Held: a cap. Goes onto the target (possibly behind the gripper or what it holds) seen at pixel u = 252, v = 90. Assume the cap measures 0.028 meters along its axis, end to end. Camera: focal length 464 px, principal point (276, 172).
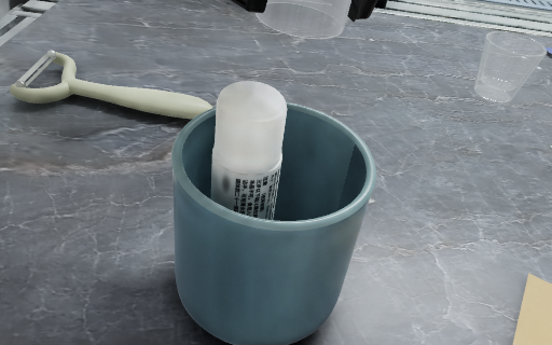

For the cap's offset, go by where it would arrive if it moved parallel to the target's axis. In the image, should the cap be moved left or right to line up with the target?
Left

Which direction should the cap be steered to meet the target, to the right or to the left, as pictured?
It should be steered to the left.

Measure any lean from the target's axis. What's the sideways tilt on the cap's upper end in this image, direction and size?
Right, 4°

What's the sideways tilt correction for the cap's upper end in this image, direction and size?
Left, 4°

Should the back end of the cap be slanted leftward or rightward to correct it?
It should be slanted leftward.

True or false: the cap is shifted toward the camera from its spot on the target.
True

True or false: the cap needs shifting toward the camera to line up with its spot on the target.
False
